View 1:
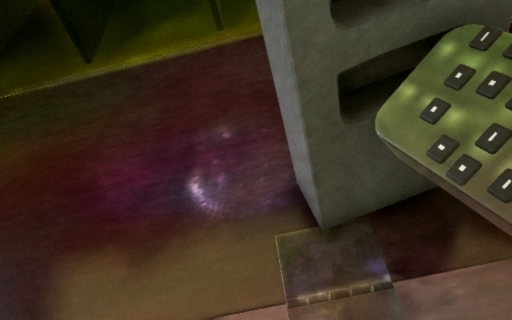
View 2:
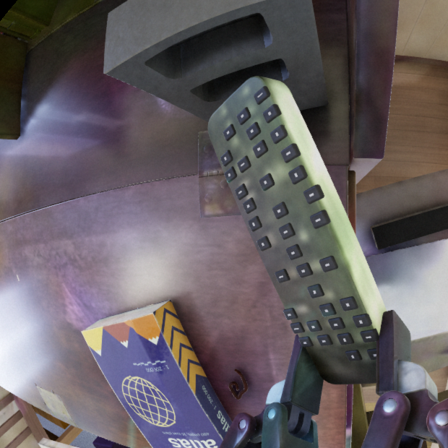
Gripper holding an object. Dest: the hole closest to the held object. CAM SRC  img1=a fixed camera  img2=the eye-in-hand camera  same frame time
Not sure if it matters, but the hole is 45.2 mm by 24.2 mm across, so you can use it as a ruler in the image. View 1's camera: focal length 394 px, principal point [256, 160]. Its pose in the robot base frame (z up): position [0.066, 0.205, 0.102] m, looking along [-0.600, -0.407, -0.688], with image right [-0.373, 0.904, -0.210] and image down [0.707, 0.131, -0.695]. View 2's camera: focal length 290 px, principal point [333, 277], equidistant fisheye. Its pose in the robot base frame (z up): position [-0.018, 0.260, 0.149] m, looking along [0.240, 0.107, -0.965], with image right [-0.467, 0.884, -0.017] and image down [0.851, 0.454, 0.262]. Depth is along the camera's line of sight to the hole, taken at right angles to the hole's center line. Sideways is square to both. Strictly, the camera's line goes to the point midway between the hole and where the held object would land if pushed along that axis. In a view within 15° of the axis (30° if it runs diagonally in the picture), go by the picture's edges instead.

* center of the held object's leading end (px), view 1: [419, 88]
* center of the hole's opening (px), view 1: [402, 78]
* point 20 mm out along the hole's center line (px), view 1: [438, 111]
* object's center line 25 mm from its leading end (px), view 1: [492, 123]
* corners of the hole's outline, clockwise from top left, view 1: [336, 70], [469, 21], [459, 85], [341, 129]
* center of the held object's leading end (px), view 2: [241, 98]
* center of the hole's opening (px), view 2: [240, 82]
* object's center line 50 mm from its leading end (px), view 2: [282, 192]
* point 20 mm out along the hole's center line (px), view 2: [246, 118]
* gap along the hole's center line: 10.0 mm
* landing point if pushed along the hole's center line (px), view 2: [238, 80]
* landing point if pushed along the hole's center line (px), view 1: [401, 72]
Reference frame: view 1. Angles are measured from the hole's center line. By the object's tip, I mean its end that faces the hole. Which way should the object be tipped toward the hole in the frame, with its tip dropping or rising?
rising
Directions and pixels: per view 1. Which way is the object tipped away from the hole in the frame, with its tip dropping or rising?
dropping
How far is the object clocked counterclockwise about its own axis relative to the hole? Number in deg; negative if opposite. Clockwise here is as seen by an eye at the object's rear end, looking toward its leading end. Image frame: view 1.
28
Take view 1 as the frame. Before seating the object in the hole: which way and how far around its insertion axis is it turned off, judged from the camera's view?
counterclockwise 28°
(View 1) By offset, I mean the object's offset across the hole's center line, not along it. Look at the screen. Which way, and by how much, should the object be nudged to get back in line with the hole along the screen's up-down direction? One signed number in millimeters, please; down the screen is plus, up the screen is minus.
+1.3 mm
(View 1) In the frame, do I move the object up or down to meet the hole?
down
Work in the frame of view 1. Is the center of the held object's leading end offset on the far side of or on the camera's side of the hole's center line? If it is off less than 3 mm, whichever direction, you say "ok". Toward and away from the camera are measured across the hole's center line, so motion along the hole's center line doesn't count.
ok
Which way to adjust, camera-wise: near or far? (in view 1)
Far.
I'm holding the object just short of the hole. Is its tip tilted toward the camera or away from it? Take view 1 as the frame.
Toward the camera.
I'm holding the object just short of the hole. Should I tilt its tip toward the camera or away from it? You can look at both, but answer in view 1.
Away from the camera.
